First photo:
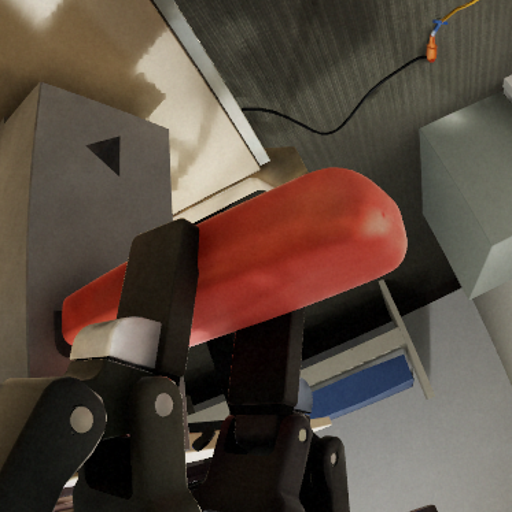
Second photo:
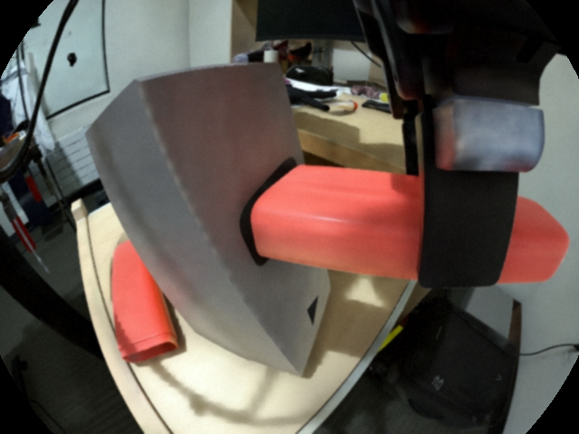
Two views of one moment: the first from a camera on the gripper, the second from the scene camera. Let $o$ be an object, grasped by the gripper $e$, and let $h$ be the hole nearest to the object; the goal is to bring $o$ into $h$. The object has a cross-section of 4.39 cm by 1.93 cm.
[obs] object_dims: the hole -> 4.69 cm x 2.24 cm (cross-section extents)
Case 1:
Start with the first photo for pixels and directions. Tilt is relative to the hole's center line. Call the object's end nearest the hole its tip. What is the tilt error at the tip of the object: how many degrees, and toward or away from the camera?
2° toward the camera
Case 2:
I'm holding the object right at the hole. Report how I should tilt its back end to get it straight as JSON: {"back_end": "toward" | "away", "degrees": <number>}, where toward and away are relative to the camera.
{"back_end": "toward", "degrees": 2}
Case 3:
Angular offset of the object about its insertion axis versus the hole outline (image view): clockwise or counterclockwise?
clockwise
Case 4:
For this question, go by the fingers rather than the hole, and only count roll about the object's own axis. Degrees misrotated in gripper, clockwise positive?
-7°
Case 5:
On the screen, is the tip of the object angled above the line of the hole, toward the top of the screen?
No
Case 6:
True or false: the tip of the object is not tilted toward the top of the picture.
True
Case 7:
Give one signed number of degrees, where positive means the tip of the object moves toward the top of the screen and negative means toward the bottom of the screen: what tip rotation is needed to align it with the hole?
7
